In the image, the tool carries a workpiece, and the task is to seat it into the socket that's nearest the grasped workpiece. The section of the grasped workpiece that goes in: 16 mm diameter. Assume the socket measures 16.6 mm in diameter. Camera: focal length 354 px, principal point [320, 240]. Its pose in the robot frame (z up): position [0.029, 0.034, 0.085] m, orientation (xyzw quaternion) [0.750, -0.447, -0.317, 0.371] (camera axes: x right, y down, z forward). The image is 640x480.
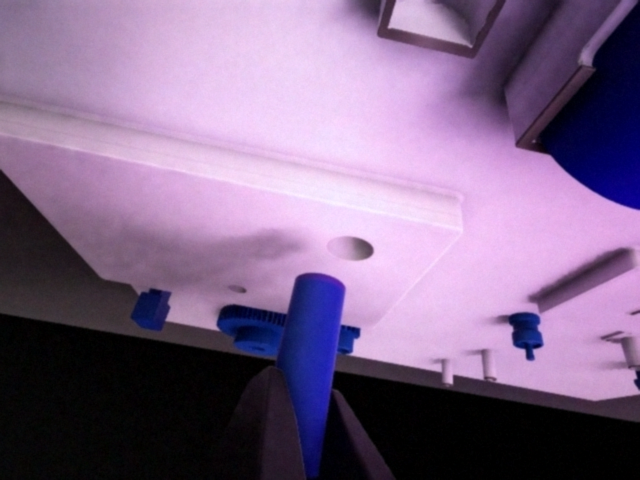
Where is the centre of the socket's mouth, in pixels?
[349, 249]

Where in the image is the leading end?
[320, 283]

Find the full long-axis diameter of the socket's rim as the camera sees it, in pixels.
47 px

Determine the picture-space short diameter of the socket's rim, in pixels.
24 px

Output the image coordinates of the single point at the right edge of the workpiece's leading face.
[346, 288]

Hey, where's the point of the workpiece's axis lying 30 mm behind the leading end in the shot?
[300, 385]

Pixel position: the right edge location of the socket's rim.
[373, 252]

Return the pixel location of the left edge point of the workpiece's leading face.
[295, 279]

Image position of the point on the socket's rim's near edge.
[352, 236]

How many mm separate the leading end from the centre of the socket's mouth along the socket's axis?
19 mm

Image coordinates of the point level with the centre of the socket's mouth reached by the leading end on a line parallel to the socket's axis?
[328, 233]

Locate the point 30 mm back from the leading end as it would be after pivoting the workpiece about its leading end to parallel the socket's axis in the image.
[304, 386]

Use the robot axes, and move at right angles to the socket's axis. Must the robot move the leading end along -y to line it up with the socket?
yes

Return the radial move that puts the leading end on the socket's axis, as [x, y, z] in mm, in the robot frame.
[-5.1, -10.8, 0.0]

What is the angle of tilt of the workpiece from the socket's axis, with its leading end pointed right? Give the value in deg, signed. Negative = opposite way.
+2

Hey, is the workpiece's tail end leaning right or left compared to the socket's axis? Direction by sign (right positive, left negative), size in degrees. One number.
-2

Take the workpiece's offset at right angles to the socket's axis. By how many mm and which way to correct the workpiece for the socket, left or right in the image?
8 mm right

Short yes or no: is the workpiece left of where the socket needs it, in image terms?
Yes

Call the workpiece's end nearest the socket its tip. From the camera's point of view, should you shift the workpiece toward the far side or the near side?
The far side

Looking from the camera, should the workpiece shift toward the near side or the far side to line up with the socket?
Far side

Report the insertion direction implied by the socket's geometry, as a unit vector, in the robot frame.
[0.00, 0.00, -1.00]
